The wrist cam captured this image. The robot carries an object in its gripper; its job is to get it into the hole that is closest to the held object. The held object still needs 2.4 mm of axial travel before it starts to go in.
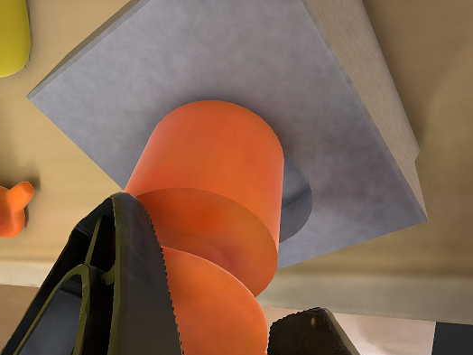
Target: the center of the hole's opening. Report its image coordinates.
[240, 201]

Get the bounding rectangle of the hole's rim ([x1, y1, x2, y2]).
[171, 142, 312, 248]

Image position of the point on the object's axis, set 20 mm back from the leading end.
[204, 217]

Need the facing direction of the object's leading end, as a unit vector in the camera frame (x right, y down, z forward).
[0.08, -0.64, 0.76]

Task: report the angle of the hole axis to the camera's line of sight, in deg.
42

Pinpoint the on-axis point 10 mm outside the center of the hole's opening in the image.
[235, 227]

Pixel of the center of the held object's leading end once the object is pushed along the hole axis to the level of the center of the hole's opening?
[216, 158]

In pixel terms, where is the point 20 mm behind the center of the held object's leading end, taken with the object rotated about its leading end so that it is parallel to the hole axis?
[198, 222]

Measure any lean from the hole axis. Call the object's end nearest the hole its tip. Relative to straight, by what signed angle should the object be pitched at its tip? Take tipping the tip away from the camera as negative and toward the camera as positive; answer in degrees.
+4°

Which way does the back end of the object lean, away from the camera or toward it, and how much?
Toward the camera, 4 degrees.

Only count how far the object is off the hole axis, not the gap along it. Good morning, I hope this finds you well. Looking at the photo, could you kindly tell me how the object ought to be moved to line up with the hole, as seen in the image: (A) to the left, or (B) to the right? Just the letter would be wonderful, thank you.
B

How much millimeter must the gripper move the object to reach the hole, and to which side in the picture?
8.5 mm to the right

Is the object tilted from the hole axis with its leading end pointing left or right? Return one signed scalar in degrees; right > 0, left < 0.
-3

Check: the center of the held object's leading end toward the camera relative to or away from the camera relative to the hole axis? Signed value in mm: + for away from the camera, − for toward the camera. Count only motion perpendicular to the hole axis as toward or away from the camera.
-12.0

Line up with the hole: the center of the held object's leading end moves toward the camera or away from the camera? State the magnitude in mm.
12.0 mm away
